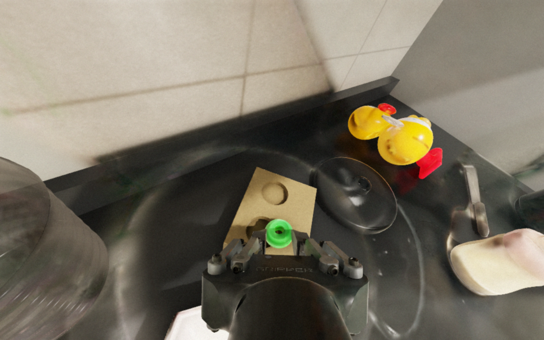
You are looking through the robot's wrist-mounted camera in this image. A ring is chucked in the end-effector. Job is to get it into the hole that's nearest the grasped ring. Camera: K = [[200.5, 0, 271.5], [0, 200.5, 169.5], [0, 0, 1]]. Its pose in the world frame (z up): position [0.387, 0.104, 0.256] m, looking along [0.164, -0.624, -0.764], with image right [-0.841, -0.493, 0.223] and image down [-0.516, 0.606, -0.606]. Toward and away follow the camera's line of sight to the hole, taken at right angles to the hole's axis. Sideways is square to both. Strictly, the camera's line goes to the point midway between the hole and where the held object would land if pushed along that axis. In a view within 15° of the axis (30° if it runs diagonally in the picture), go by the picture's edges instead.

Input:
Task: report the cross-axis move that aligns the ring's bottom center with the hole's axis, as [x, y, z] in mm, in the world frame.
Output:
[17.7, 5.9, 0.0]
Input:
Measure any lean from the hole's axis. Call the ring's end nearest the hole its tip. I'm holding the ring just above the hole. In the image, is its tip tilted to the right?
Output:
Yes
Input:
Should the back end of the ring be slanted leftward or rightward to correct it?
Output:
It should be slanted rightward.
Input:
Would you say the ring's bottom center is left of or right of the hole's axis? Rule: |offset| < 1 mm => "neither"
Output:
Right
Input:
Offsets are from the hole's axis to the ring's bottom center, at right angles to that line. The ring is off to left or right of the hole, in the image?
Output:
Right
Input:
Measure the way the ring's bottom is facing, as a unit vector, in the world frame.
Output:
[-0.20, -0.07, -0.98]
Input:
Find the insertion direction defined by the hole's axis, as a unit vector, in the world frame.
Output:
[0.00, 0.00, -1.00]
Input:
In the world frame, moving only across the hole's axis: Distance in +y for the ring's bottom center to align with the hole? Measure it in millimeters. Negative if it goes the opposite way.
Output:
6
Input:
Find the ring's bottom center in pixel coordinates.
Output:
[278, 234]
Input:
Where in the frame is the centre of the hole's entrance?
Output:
[262, 231]
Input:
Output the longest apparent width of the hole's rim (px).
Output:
33 px
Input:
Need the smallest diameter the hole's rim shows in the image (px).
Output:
31 px
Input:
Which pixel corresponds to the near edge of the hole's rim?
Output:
[253, 245]
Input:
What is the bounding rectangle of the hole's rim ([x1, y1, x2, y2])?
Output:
[246, 216, 278, 248]
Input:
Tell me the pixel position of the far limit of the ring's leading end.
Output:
[284, 222]
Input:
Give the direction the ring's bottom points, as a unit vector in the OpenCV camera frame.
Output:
[-0.01, 0.65, 0.76]
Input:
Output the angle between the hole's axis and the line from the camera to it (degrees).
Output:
24°
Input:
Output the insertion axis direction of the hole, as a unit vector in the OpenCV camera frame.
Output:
[-0.22, 0.61, 0.76]
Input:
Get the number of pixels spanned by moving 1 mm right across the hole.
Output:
0.9
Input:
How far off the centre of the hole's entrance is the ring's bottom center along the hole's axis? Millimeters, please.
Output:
Unclear at this size: about 0 to 12 mm. A closer look would help.
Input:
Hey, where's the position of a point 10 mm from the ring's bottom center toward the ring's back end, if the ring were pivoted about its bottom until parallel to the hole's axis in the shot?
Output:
[280, 231]
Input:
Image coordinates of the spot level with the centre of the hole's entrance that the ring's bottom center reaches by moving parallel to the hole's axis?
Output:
[277, 235]
